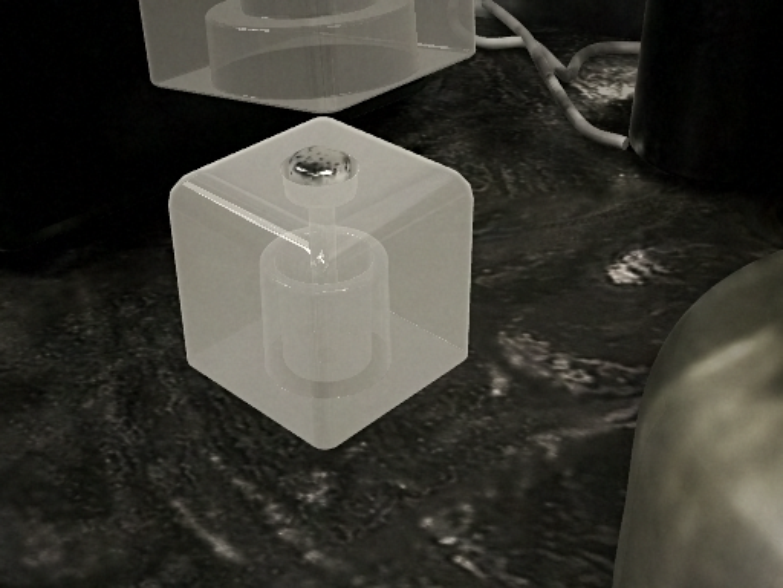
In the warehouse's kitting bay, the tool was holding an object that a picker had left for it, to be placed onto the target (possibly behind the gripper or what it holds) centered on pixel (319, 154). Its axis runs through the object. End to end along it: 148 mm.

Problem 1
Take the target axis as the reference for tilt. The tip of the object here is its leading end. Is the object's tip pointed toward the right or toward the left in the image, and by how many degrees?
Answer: Toward the right, 3°

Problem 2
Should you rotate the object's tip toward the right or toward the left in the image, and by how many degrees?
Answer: Toward the left, 3°

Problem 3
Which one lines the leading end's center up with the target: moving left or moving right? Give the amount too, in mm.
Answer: Right, 0.1 mm

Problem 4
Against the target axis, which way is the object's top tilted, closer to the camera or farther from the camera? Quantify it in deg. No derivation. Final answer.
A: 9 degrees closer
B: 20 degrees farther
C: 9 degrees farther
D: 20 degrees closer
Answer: C

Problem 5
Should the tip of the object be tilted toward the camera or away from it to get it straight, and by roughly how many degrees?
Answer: Away from the camera, 9°

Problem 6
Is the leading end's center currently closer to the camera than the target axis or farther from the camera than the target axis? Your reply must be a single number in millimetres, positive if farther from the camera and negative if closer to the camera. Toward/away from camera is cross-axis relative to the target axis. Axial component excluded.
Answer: +0.2

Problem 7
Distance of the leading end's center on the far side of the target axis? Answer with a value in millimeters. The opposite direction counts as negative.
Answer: +0.2

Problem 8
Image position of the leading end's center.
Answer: (315, 70)

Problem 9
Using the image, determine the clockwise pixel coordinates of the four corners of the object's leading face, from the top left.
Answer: (144, 86), (304, 33), (482, 54), (329, 117)

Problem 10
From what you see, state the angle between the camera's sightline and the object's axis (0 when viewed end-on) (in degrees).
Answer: 76 degrees

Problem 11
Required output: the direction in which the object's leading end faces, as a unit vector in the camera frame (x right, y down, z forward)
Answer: [0.06, 0.91, 0.42]

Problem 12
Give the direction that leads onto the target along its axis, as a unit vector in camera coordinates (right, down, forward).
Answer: [0.00, 0.83, 0.55]

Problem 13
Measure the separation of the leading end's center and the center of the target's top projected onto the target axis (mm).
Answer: 18.2 mm

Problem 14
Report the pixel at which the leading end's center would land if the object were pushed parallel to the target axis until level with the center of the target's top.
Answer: (319, 153)

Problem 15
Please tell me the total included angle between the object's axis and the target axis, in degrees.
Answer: 9 degrees
